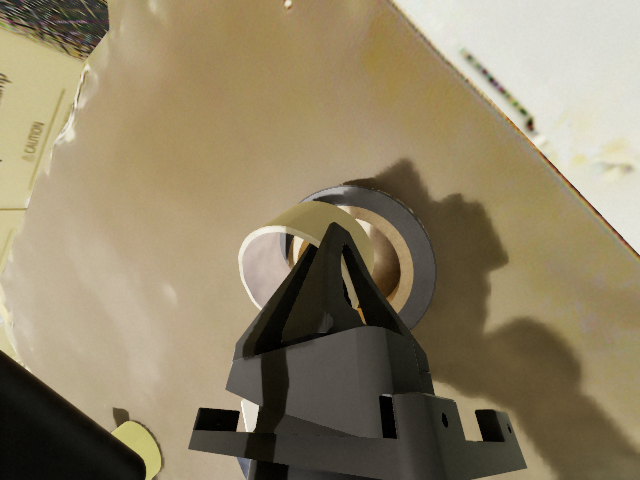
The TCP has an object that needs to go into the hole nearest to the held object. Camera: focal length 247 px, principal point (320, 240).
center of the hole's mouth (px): (345, 270)
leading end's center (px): (321, 252)
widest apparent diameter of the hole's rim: 107 px
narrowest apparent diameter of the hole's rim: 98 px
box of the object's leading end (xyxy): [276, 200, 374, 296]
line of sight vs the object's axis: 39°
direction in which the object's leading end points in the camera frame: [0.41, -0.43, 0.80]
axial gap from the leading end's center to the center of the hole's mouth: 14.2 mm
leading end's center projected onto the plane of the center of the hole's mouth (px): (327, 248)
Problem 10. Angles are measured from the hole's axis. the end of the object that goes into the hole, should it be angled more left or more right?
left
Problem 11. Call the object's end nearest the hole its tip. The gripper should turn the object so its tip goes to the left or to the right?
So the tip goes to the left.
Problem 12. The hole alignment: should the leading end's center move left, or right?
right
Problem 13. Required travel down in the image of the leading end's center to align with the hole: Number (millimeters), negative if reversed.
17.1
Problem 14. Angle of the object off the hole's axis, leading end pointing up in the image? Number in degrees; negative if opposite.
17
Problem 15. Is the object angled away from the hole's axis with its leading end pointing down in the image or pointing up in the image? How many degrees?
up, 17°
